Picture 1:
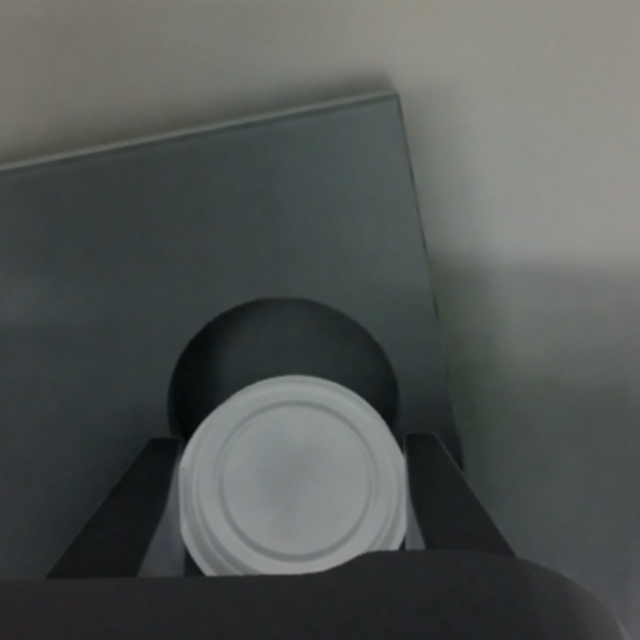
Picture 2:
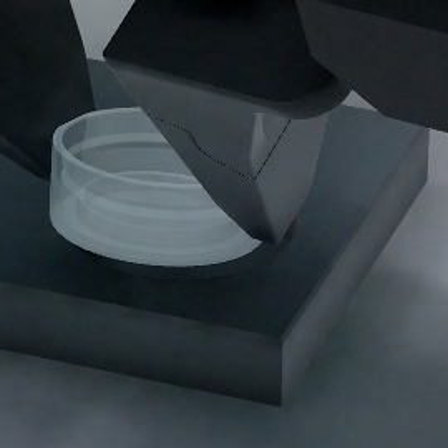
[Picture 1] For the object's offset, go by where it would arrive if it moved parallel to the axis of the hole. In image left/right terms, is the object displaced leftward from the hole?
No
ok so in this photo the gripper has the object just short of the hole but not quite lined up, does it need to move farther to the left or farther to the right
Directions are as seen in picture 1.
farther to the left
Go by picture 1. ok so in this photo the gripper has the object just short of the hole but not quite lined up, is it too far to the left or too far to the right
too far to the right
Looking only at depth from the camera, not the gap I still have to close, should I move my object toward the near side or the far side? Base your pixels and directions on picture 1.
Toward the near side.
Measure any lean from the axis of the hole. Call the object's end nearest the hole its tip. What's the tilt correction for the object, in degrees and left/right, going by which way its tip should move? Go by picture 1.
2° left
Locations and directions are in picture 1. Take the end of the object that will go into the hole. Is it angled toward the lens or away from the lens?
Away from the lens
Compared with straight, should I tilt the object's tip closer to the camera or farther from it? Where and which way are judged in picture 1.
Closer to the camera.
